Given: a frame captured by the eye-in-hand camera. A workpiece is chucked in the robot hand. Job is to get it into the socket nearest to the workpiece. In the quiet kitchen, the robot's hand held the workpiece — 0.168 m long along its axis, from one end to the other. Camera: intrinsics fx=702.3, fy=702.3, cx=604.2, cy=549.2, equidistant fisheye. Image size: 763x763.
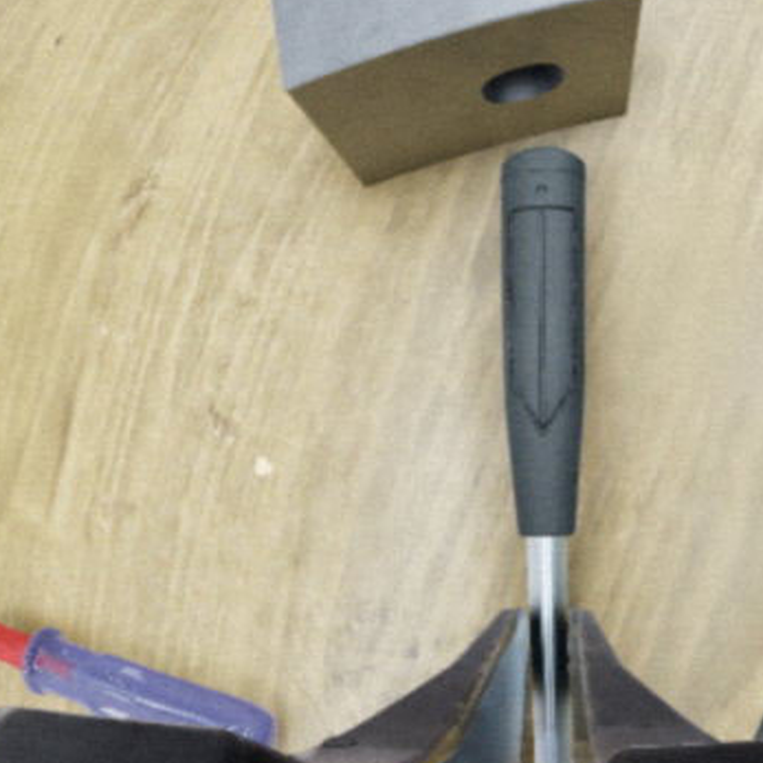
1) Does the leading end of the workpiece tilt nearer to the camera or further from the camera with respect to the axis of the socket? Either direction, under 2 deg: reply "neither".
further
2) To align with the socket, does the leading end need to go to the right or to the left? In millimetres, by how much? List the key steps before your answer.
Leading end at (543,158), socket at (523,83)
Gap along the axis ≈ 19.8 mm
Pushed straight in, it lands at (522,87)
Its miss has a component of 1.8 px to the left
Scale that way ≈ 4.45 px/mm
Offset = 1.8 / 4.45 = 0.4 mm
So: 0.4 mm right
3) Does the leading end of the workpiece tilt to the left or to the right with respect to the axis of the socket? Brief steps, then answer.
Leading end at (543,158)
50 mm back along its center line: (543,377)
If it were straight, that would be at (604,369)
The difference has a component of 61.0 px to the left
At about 4.83 px/mm, that's 61.0 / 4.83 = 12.6 mm
Its rear end leans asin(12.6 / 50) = 15° that way, so its leading end points to the right
So: right
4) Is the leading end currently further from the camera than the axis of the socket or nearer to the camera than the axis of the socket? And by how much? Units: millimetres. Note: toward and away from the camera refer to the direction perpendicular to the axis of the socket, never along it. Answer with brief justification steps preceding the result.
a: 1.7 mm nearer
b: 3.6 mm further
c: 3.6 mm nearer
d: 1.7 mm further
Leading end at (543,158), socket at (523,83)
Gap along the axis ≈ 19.8 mm
Pushed straight in, it lands at (522,87)
Its miss has a component of 3.7 px further from the camera
Scale that way ≈ 2.13 px/mm
Offset = 3.7 / 2.13 = 1.7 mm
So: d
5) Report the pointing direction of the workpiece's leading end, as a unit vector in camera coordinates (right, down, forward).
[-0.01, -1.00, -0.10]
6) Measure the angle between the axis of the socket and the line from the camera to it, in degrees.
59
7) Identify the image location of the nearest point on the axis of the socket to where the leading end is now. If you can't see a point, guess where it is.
(544,155)
